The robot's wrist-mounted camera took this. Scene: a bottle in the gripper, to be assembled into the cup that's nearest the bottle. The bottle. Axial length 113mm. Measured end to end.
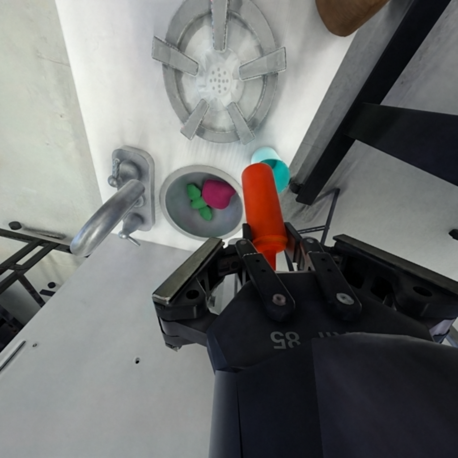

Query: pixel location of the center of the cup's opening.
[269, 179]

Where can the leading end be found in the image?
[256, 174]

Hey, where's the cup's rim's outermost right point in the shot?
[289, 173]

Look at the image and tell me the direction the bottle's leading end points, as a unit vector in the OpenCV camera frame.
[-0.04, -0.88, 0.48]

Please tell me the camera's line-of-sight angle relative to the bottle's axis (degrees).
45

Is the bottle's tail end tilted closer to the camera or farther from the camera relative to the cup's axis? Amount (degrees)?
22 degrees farther

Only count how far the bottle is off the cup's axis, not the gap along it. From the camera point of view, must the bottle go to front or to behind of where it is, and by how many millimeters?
To behind, 14 mm

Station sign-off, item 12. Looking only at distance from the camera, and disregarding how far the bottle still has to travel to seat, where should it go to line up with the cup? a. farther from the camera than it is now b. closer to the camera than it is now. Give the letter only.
a

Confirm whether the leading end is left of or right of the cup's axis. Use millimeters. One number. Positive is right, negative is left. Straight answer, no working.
-13
